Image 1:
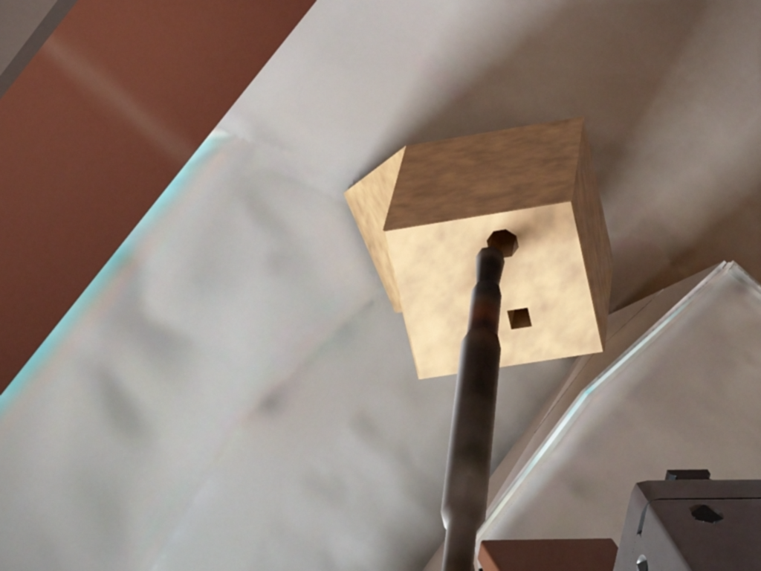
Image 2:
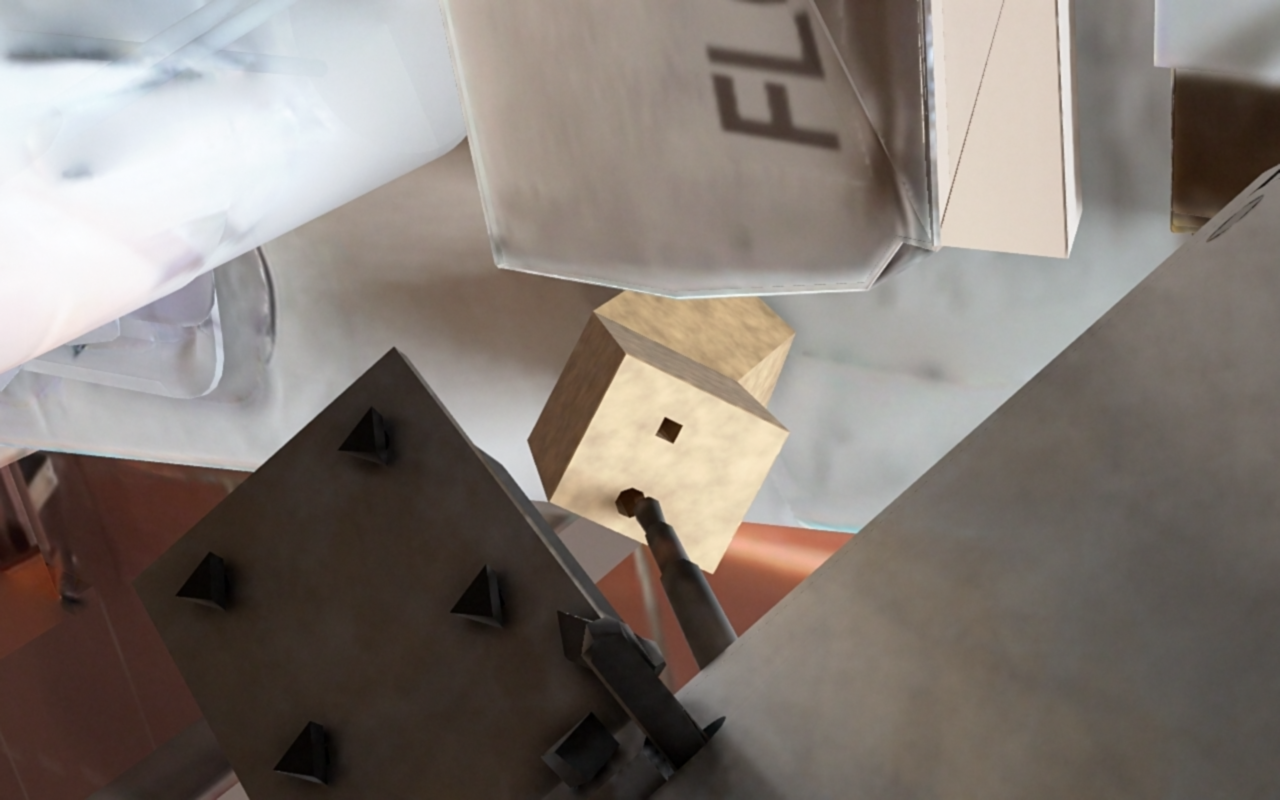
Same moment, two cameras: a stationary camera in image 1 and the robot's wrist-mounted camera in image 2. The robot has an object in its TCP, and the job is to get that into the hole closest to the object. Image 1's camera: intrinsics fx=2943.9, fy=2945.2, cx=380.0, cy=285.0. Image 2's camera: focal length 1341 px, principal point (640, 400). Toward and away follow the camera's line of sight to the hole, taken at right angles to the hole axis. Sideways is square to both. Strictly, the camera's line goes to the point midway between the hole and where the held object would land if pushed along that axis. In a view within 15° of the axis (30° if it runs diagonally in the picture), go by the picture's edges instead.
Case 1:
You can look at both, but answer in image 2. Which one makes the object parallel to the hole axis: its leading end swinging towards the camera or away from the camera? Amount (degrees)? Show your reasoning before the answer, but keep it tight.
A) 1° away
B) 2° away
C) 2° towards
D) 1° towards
If it were straight, the object would be seen about 22° from end-on
It's seen about 20° from end-on
Its rear end leans 22 - 20 = 2° towards the camera, so its leading end points away from the camera
=> C
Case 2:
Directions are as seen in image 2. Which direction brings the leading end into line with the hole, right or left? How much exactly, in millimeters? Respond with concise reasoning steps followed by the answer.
Leading end at (646, 508), hole at (630, 502)
Gap along the axis ≈ 4.2 mm
Pushed straight in, it lands at (643, 503)
Its miss has a component of 10.9 px right
Scale that way ≈ 4.14 px/mm
Offset = 10.9 / 4.14 = 2.6 mm
=> 2.6 mm left
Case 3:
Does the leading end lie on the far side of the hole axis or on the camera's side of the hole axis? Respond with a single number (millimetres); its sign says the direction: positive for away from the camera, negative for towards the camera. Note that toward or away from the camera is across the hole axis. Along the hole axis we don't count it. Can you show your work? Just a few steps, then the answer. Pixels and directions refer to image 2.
Image 2: leading end at (646, 508), hole at (630, 502)
Image 1: leading end at (490, 257), hole at (502, 243)
Let g be the gap along the axis, d the offset away from image 2's camera, and s the offset to the right in image 2
s ≈ 2.6 mm
In image 2 it looks 3.0 mm out along the axis: 0.36 g + 0.93 d - 0.01 s = 3.0
In image 1 it looks 3.7 mm out along the axis: 0.42 g - 0.23 d + 0.88 s = 3.7
Solving: g = 4.2 mm, d = 1.6 mm
=> 1.6
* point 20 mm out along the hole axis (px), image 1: (496, 279)
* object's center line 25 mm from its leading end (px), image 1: (485, 302)
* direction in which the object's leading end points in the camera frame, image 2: [-0.15, -0.23, 0.96]
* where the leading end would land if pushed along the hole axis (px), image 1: (491, 250)
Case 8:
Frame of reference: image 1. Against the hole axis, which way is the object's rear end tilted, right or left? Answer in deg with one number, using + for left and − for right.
-2
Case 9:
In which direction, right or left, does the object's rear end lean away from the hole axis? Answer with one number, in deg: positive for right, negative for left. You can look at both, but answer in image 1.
2
